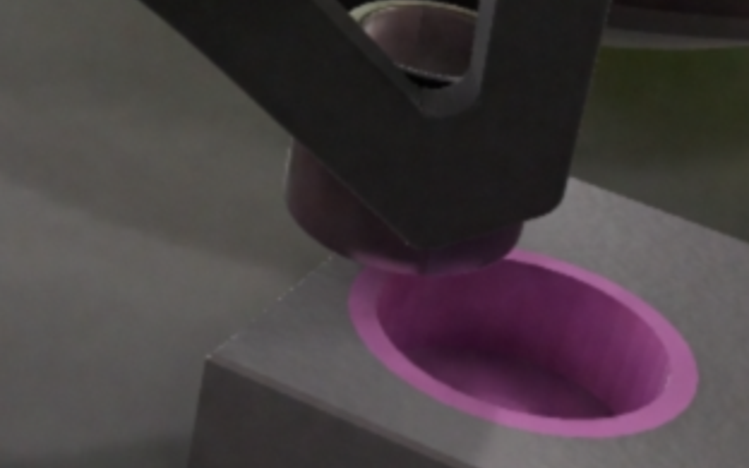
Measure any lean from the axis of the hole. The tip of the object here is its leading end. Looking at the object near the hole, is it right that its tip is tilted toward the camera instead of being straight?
No
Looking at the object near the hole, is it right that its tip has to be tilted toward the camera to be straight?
Yes
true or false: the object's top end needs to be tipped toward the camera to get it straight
false
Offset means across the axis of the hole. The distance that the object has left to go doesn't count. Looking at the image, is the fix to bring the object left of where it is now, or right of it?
The fix is to bring it right.
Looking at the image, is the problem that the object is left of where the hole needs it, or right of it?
It's left of it.
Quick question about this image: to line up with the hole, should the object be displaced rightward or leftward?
It should be displaced rightward.
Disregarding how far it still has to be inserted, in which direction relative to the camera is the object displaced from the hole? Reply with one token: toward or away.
away
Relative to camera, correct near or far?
Near
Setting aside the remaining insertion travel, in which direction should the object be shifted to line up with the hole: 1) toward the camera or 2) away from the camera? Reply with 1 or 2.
1
